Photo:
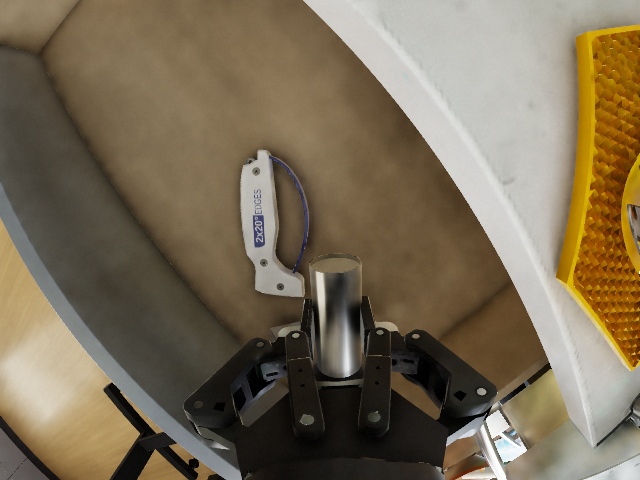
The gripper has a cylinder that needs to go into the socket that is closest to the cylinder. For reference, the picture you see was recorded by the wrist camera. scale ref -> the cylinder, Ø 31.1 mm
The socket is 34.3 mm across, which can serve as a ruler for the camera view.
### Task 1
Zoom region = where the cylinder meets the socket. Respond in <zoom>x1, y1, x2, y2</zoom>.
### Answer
<zoom>250, 220, 460, 430</zoom>
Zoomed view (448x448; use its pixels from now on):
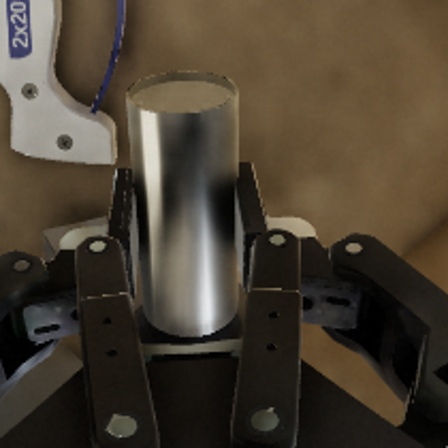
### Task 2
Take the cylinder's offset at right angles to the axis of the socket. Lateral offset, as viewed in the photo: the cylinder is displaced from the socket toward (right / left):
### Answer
Right
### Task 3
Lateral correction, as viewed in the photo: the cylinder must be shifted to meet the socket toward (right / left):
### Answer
Left
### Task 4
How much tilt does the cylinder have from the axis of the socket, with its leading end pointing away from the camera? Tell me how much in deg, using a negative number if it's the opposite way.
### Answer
5
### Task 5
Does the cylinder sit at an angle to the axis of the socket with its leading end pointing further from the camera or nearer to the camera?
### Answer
Further
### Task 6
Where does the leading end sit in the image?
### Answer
[190, 305]
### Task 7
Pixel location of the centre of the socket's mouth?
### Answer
[183, 324]
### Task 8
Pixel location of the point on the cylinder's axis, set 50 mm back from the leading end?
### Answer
[185, 176]
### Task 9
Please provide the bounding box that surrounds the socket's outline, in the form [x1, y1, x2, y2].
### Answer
[133, 296, 234, 355]
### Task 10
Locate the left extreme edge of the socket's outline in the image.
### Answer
[133, 325]
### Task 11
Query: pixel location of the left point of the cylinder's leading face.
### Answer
[143, 307]
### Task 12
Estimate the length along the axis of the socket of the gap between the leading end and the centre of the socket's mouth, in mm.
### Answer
9 mm
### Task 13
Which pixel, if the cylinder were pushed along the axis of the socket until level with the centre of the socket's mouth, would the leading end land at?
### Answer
[191, 327]
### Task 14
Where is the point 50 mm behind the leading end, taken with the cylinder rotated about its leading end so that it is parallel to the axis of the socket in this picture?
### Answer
[185, 169]
